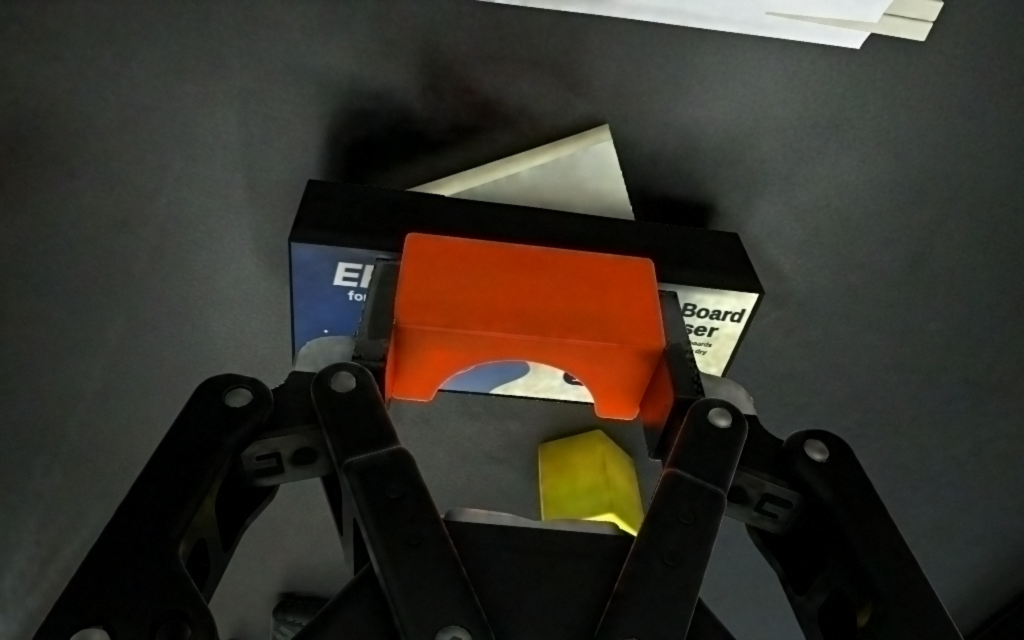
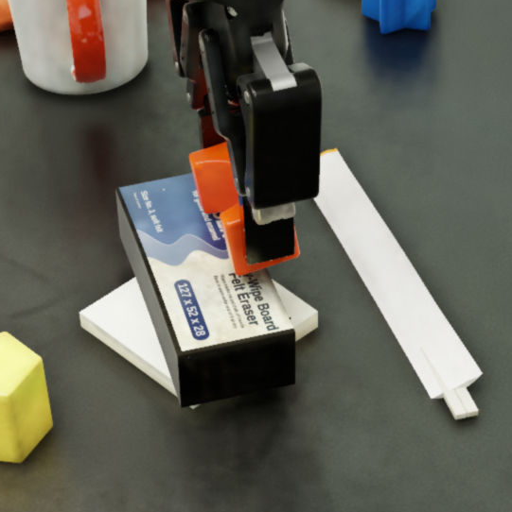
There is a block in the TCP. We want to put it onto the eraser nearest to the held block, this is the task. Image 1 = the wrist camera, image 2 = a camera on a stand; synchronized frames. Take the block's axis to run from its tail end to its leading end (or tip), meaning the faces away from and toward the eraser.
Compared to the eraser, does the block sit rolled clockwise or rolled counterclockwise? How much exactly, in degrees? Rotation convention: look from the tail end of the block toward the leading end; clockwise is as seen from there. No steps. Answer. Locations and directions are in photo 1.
counterclockwise, 2°
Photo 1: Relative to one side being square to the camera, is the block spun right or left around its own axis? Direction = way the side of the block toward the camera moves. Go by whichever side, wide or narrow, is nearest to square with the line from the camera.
right
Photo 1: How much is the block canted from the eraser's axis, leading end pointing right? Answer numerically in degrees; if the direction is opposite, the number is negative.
3
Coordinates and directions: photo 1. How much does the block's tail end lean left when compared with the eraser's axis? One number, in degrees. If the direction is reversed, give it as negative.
3
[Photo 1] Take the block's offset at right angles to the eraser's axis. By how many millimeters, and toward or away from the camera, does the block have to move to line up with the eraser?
23.6 mm away from the camera.
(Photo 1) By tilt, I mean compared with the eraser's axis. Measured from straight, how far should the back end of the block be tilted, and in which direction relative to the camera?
7°, toward the camera
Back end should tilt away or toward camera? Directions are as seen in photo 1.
toward
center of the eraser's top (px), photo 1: (523, 338)
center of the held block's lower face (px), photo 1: (523, 284)
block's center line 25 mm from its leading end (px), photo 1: (522, 360)
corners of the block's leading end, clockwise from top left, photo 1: (406, 228), (654, 256), (626, 333), (403, 310)
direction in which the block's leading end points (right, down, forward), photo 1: [0.02, -0.74, 0.67]
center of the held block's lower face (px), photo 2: (248, 230)
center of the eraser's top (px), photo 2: (201, 255)
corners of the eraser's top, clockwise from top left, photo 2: (116, 186), (220, 166), (298, 333), (178, 358)
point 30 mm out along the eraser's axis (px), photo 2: (197, 200)
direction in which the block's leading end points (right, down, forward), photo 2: [0.22, 0.75, 0.62]
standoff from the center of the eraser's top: 5.4 mm
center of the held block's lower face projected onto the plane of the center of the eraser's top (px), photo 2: (249, 239)
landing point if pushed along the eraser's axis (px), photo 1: (522, 271)
